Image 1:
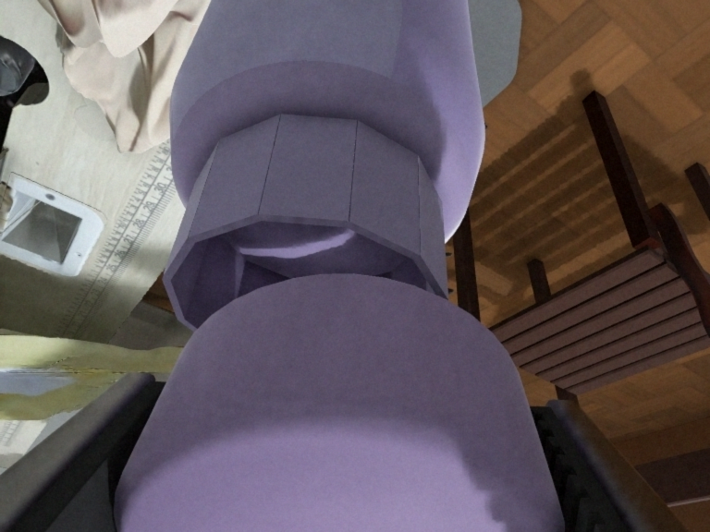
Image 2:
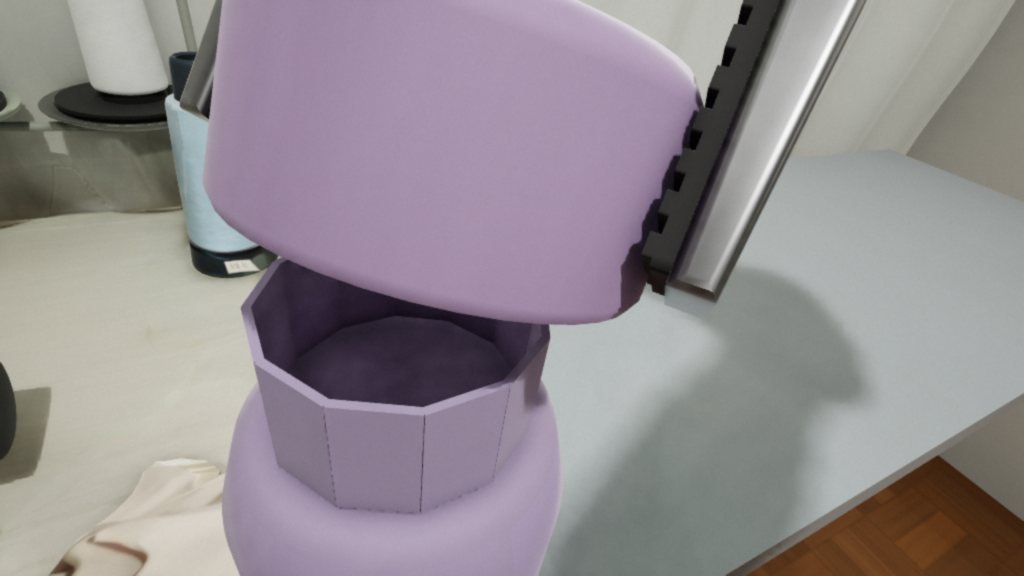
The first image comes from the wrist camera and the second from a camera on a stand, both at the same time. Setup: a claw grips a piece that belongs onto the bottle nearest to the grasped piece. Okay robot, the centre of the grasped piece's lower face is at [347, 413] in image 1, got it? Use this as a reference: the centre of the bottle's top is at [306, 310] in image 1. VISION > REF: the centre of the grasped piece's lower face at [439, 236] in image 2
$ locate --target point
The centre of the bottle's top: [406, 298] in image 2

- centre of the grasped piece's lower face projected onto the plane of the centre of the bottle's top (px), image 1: [352, 324]
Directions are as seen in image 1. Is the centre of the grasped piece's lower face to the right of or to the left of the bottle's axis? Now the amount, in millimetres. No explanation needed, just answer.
right, 8.6 mm
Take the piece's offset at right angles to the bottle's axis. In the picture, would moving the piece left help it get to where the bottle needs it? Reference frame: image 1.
Yes
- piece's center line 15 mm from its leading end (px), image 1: [340, 495]
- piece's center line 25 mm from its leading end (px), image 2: [488, 44]
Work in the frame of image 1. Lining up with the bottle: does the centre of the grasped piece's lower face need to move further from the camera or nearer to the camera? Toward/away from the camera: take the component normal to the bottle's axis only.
nearer
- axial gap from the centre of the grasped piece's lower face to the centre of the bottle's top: 17.0 mm
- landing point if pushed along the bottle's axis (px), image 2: [434, 329]
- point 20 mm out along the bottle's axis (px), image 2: [407, 188]
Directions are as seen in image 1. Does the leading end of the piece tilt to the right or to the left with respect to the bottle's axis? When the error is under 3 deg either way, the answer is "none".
none
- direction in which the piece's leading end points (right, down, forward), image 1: [0.05, -0.52, 0.85]
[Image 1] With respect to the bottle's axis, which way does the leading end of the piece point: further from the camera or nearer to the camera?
further
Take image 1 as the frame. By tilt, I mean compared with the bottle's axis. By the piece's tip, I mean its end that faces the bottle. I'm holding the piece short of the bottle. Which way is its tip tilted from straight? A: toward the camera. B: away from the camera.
B
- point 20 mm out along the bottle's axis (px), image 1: [292, 419]
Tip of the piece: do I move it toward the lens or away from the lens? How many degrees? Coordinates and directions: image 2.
Away from the lens, 17°
